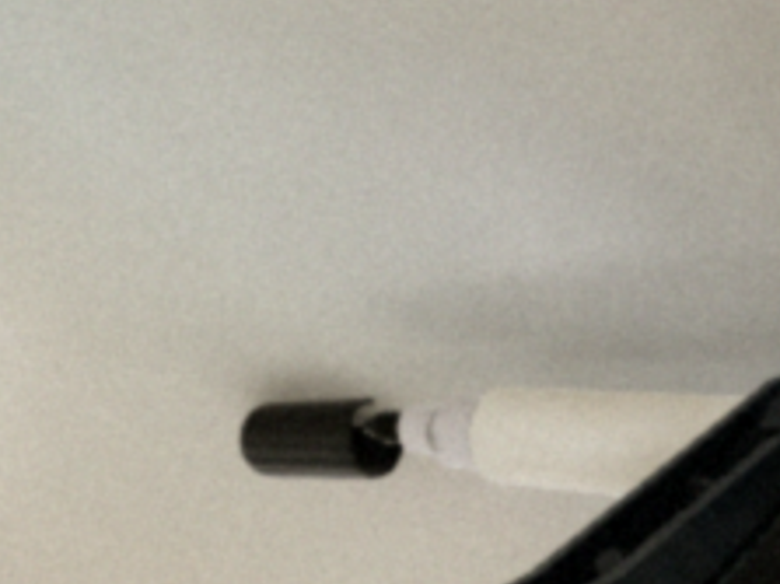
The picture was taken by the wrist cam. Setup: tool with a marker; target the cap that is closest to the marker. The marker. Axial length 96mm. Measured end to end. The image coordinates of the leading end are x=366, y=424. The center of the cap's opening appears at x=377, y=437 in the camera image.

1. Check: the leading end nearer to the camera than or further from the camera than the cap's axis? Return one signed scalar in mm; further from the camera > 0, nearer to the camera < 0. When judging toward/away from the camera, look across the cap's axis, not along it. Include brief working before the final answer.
Leading end at x=366, y=424, cap at x=377, y=437
Gap along the axis ≈ 10.2 mm
Pushed straight in, it lands at x=309, y=426
Its miss has a component of 67.5 px nearer to the camera
Scale that way ≈ 5.63 px/mm
Offset = 67.5 / 5.63 = 12.0 mm
Answer: -12.0
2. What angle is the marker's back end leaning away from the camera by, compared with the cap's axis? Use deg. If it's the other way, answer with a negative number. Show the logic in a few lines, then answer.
If it were straight, the marker would be seen about 45° from end-on
It's seen about 48° from end-on
Its back end leans 48 - 45 = 3° further from the camera, so its leading end points nearer to the camera
Answer: 3
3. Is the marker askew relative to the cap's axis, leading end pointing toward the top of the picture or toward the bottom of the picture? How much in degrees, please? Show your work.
Leading end at x=366, y=424
30 mm back along its center line: x=569, y=439
If it were straight, that would be at x=560, y=419
The difference has a component of 20.2 px toward the bottom of the picture
At about 9.21 px/mm, that's 20.2 / 9.21 = 2.2 mm
Its back end leans asin(2.2 / 30) = 4° that way, so its leading end points toward the top of the picture
Answer: 4 degrees up
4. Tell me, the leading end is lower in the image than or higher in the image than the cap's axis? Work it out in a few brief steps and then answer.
Leading end at x=366, y=424, cap at x=377, y=437
Gap along the axis ≈ 10.2 mm
Pushed straight in, it lands at x=309, y=426
Its miss has a component of 12.9 px toward the top of the picture
Scale that way ≈ 7.83 px/mm
Offset = 12.9 / 7.83 = 1.6 mm
Answer: Higher
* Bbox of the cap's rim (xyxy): [352, 403, 401, 472]
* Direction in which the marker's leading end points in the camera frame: [-0.73, -0.01, 0.68]
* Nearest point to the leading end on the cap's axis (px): x=434, y=436
